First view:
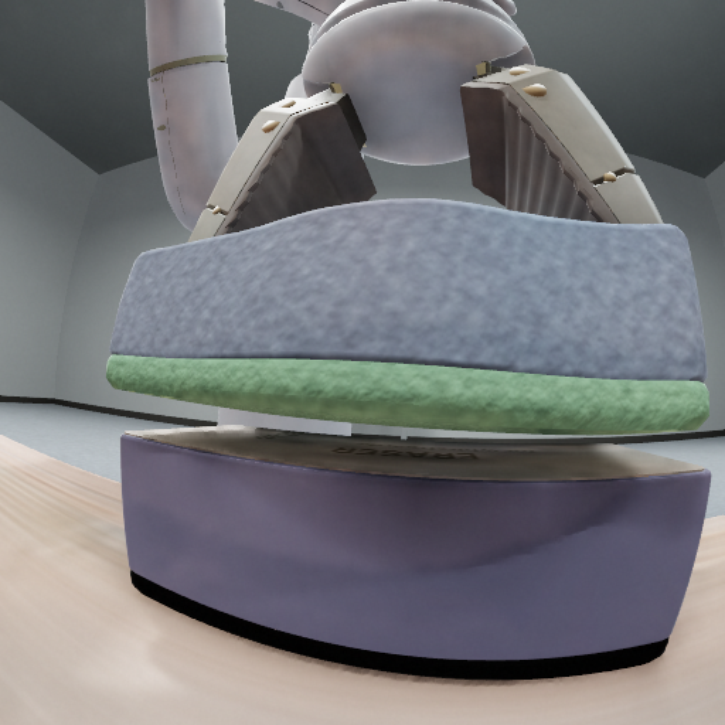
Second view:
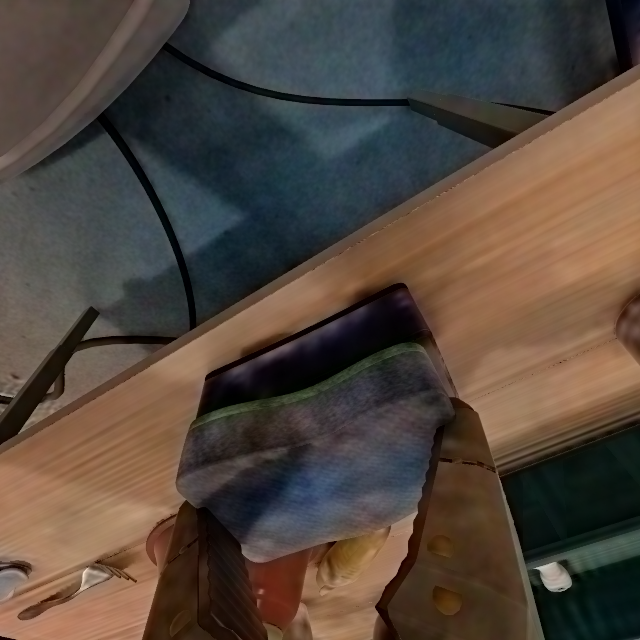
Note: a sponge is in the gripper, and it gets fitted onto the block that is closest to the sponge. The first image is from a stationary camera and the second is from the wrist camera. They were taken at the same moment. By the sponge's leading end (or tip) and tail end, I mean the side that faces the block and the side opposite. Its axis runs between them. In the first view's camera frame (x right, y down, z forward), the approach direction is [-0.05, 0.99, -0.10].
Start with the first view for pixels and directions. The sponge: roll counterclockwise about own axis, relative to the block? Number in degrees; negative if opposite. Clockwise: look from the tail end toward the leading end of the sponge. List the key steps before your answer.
Across its leading end, its midline runs from (207, 405) to (646, 433)
Matched to the block, that would run from (194, 403) to (636, 434)
So it's rolled about 6° clockwise
=> -6
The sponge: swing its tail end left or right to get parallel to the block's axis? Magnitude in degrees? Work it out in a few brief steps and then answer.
Leading end at (397, 424)
30 mm back along its center line: (406, 299)
If it were straight, that would be at (401, 295)
The difference has a component of 4.5 px right
At about 4.2 px/mm, that's 4.5 / 4.2 = 1.1 mm
Its tail end leans asin(1.1 / 30) = 2° that way, so its leading end points left
=> Left, 2 deg
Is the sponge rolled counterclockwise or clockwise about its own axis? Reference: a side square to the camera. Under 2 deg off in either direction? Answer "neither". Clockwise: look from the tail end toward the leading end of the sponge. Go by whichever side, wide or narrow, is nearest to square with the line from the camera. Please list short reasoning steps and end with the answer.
Across its leading end, its midline runs from (207, 405) to (646, 433)
Square to the camera, that would run from (176, 400) to (619, 434)
So it's rolled about 14° clockwise
=> Clockwise
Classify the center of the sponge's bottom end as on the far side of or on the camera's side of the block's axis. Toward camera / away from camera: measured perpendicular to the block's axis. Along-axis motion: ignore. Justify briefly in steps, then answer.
The first view: leading end at (397, 424), block at (402, 450)
The second view: leading end at (328, 432), block at (327, 418)
Let g be the gap along the axis, d the offset away from the first view's camera, and s the offset to the right in the first view
s ≈ -1.5 mm
In the first view it looks 5.8 mm out along the axis: 0.99 g + 0.14 d = 5.8
In the second view it looks 6.6 mm out along the axis: 0.78 g - 0.54 d - 0.32 s = 6.6
Solving: g = 6.2 mm, d = -2.4 mm
=> Camera's side
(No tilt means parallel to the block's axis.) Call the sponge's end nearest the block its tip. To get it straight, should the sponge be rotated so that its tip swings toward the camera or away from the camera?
Away from the camera
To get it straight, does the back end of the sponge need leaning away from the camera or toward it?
Toward the camera
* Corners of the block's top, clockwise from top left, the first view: (112, 430), (237, 423), (610, 441), (724, 469)
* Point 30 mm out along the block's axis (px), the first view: (407, 323)
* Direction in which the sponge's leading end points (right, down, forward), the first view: [-0.09, 0.98, -0.18]
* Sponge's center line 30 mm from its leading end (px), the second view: (334, 487)
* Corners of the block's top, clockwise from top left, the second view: (188, 433), (430, 328), (462, 404), (252, 485)
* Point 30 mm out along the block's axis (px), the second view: (334, 473)
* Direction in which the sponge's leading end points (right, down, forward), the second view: [-0.07, -0.51, 0.86]
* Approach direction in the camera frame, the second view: [-0.09, -0.58, 0.81]
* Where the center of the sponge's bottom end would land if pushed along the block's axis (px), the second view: (327, 422)
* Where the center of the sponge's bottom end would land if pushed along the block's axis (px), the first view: (395, 452)
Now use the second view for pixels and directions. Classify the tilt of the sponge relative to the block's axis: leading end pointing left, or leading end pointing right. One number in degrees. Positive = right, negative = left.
1
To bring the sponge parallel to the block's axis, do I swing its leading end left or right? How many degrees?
Left, 1 deg
